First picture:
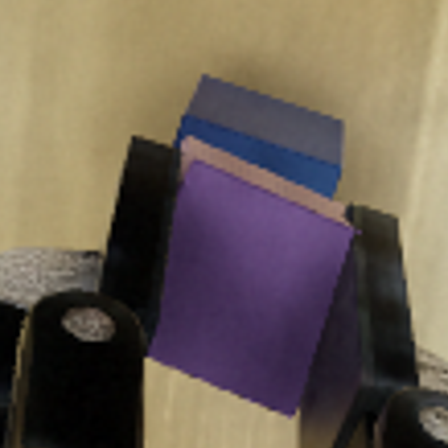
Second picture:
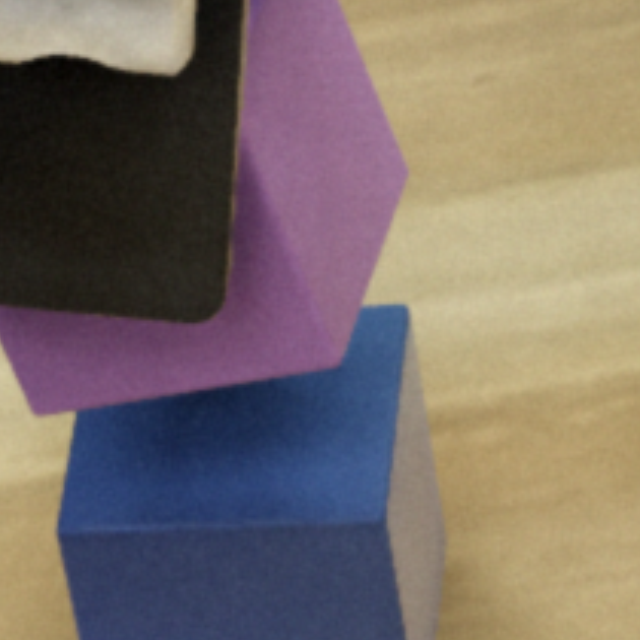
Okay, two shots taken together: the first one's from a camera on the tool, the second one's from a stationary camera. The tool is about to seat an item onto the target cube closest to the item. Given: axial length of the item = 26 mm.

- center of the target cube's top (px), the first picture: (237, 216)
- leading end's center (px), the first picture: (229, 250)
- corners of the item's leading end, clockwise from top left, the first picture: (185, 134), (346, 206), (272, 363), (112, 294)
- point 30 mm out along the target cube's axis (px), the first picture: (217, 296)
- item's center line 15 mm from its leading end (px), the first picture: (237, 273)
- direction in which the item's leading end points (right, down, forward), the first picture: [-0.07, -0.13, 0.99]
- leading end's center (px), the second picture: (224, 296)
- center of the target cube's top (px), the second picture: (234, 413)
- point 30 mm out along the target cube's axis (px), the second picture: (178, 110)
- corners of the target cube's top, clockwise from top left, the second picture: (89, 313), (412, 298), (386, 518), (51, 531)
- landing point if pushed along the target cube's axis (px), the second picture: (245, 411)
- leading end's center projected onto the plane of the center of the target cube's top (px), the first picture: (237, 221)
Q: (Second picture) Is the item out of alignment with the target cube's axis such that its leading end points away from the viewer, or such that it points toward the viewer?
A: toward
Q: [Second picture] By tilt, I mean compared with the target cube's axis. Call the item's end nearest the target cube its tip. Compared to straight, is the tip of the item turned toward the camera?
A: Yes
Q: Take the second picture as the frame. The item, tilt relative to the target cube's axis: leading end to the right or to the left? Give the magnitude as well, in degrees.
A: 11° right
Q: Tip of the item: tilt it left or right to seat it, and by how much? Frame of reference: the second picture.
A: Left by 11°
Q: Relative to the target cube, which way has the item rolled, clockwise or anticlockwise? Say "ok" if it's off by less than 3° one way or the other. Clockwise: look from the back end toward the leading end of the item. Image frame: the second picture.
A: clockwise
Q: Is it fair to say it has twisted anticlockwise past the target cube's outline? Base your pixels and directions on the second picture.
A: No
